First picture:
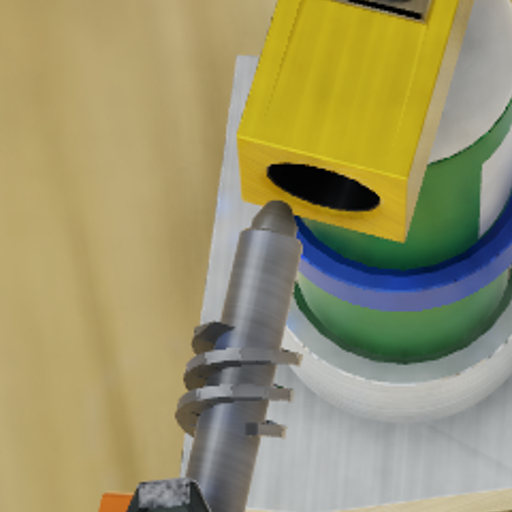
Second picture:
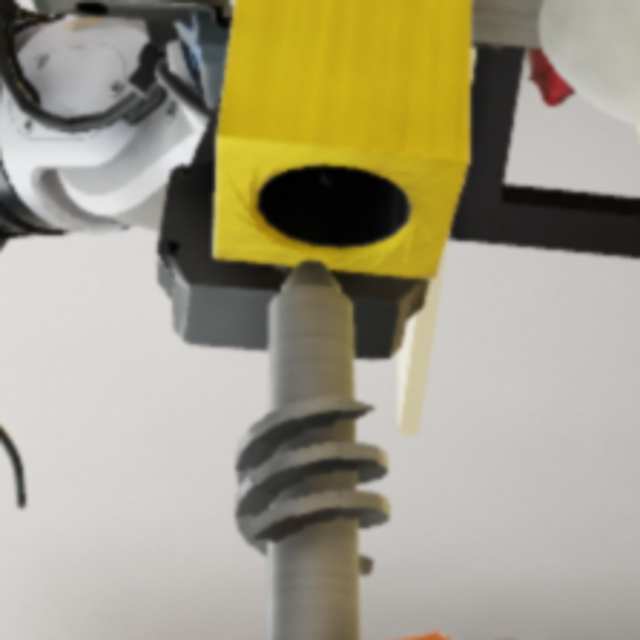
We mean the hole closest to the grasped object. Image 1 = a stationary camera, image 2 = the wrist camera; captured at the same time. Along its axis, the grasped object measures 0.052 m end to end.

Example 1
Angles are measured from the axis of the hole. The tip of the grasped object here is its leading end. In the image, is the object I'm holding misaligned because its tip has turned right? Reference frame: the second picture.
No

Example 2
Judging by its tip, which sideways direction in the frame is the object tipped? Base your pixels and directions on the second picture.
Left

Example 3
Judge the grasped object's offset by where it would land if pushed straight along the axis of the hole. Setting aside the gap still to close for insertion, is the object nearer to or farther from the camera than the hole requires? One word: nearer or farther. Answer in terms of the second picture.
farther

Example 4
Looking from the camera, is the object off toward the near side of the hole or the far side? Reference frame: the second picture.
Far side

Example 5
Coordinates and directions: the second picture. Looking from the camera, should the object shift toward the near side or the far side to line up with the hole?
Near side

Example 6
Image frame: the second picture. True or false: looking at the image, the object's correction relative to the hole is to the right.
True

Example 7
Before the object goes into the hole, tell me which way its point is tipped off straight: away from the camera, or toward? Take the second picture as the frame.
Away

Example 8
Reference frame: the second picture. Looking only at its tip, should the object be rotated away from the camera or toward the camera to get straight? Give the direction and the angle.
Toward the camera, 4°

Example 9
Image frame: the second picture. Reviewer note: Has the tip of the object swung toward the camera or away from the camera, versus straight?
The tip has swung 4° away from the camera.
